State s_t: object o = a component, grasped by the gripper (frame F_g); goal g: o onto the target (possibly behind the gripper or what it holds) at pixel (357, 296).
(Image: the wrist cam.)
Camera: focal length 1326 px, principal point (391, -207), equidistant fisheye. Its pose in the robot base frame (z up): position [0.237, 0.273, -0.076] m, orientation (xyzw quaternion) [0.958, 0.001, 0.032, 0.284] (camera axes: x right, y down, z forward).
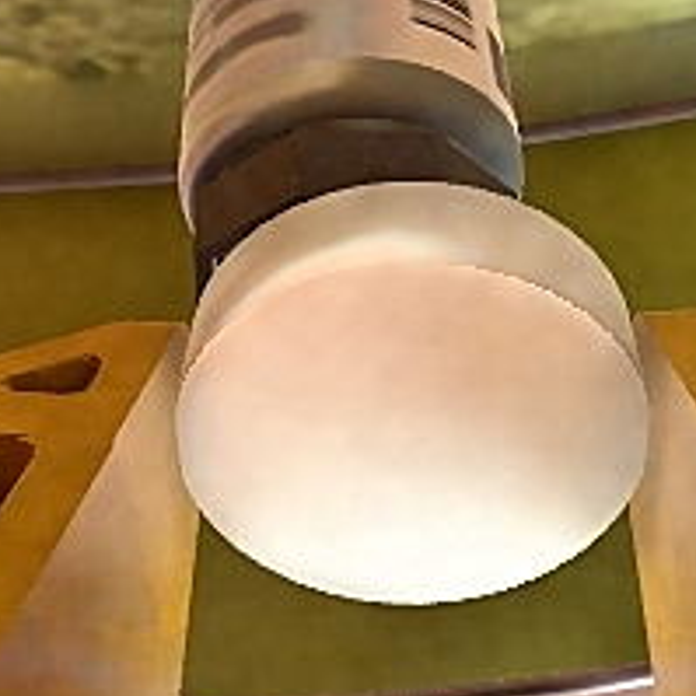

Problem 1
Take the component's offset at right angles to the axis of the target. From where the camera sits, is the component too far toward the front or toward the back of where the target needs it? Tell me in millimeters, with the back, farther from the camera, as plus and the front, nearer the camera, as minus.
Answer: -2 mm
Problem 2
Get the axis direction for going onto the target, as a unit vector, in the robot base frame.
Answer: [0.00, 0.00, -1.00]
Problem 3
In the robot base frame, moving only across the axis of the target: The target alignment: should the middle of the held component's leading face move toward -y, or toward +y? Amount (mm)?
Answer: 2 mm -y
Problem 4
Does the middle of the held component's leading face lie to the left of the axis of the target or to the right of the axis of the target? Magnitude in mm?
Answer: 4 mm right
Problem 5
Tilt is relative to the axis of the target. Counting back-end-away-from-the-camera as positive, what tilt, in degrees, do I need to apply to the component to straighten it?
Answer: 18.9 degrees
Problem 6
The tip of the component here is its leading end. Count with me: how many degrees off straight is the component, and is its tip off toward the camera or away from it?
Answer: 18.9 degrees, away from the camera.
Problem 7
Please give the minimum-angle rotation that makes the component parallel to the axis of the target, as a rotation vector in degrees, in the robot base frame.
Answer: [19, 4, 0]
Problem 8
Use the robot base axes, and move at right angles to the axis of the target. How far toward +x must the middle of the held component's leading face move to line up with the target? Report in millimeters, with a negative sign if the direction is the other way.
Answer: -4
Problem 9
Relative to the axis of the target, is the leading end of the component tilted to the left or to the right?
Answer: right
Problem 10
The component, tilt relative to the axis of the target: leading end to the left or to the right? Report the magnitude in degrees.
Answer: 3.1° right
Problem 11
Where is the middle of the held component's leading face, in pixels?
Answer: (411, 362)
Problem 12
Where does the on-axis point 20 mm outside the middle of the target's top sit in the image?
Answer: (370, 518)
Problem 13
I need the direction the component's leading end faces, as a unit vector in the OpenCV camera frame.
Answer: [0.01, -0.25, 0.97]
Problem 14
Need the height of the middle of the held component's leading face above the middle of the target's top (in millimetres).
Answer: 8
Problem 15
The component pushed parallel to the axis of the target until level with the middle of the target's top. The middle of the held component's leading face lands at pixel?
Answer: (404, 280)
